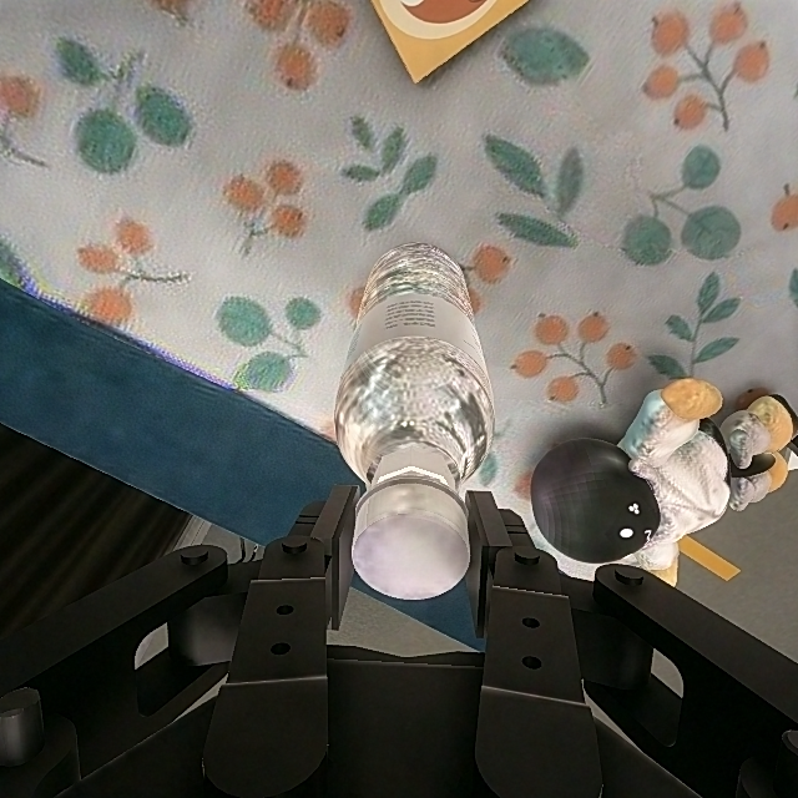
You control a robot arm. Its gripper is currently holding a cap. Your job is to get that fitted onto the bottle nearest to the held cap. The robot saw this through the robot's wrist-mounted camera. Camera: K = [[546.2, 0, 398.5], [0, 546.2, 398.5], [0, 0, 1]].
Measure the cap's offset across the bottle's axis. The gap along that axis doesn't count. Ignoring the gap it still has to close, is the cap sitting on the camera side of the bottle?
Yes
